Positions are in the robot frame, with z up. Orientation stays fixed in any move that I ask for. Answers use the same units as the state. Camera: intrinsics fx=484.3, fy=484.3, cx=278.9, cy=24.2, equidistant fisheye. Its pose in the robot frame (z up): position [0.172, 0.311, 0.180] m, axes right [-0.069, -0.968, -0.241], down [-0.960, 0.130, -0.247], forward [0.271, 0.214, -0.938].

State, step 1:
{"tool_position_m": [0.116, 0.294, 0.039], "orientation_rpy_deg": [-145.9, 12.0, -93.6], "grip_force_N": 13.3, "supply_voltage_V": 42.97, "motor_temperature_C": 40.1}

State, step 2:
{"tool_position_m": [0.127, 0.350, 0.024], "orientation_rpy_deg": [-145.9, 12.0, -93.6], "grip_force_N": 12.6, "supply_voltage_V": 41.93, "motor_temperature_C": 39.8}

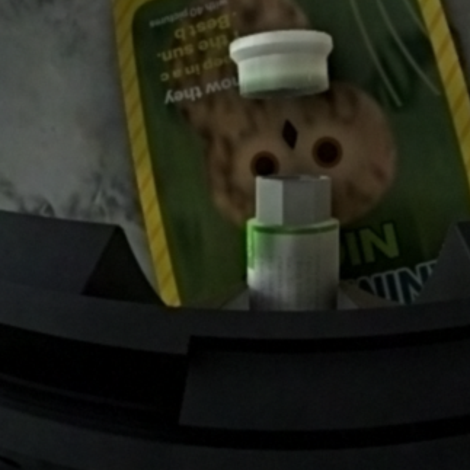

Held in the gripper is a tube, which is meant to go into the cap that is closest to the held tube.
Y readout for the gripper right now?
0.350
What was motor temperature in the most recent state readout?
39.8 C
